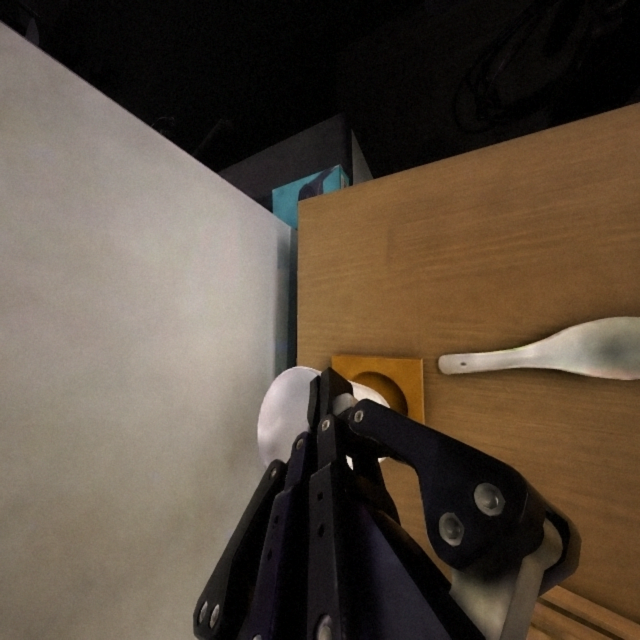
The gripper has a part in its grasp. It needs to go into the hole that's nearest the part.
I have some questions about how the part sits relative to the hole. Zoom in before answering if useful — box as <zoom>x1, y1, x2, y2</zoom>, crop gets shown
<zoom>250, 360, 490, 600</zoom>
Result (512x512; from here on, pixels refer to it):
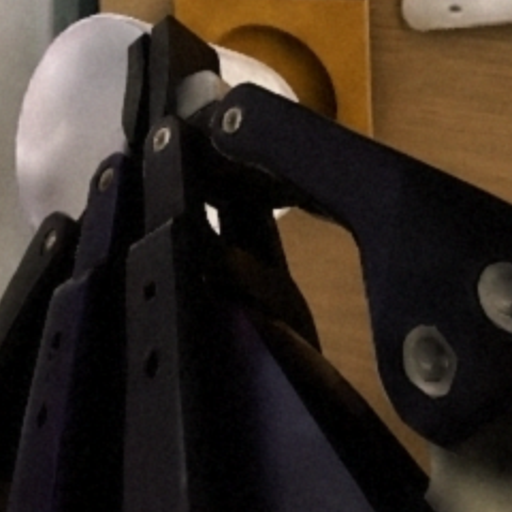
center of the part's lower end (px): [236, 136]
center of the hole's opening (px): [262, 94]
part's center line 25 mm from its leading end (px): [202, 135]
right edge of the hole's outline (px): [337, 106]
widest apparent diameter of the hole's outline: 153 px
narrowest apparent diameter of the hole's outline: 127 px
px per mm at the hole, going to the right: 2.1
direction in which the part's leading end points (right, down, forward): [0.63, 0.32, 0.71]
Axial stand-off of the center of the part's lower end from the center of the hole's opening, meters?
Can't tell exactly from this far: about 0.017 to 0.045 m. A closer look would settle it.
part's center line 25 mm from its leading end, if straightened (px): [215, 160]
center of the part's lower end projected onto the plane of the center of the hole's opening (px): [261, 106]
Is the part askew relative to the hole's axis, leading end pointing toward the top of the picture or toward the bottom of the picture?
down
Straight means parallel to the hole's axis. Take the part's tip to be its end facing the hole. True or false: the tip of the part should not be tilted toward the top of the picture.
False
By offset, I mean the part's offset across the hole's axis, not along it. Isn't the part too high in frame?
No
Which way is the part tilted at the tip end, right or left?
Right
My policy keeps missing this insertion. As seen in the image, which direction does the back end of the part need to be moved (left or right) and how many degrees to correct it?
Right, 14 degrees
